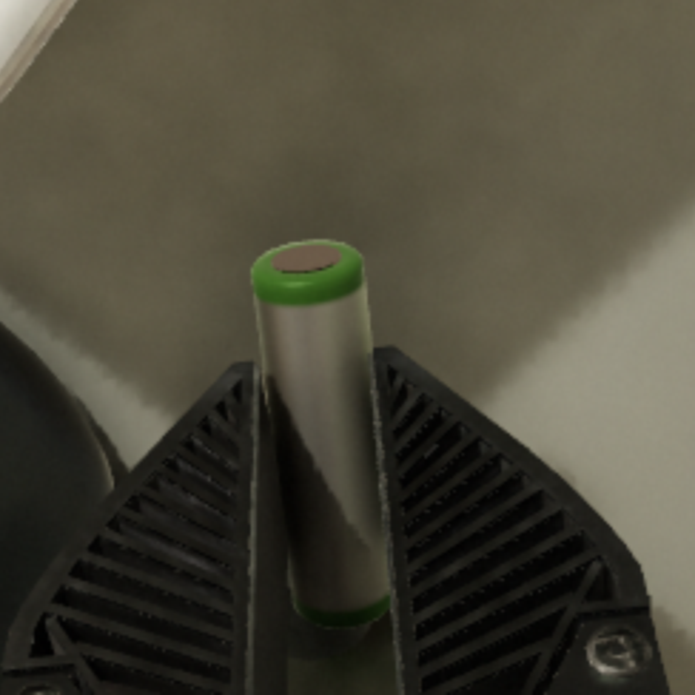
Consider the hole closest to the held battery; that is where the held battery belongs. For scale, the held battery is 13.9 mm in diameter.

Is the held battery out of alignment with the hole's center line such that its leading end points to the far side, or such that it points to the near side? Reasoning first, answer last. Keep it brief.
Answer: If it were straight, the held battery would be seen about 48° from end-on
It's seen about 55° from end-on
Its back end leans 55 - 48 = 7° to the far side, so its leading end points to the near side
Final answer: Near side
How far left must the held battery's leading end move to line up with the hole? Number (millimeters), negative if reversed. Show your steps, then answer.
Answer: Leading end at (346, 606), hole at (316, 618)
Gap along the axis ≈ 0.8 mm
Pushed straight in, it lands at (346, 611)
Its miss has a component of 31.4 px right
Scale that way ≈ 7.5 px/mm
Offset = 31.4 / 7.5 = 4.2 mm
Final answer: 4.2
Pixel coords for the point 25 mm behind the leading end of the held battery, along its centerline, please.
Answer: (327, 439)
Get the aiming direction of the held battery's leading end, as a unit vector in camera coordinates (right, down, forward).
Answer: [0.10, 0.95, 0.28]
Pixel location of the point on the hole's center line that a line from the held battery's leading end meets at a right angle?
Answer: (315, 614)
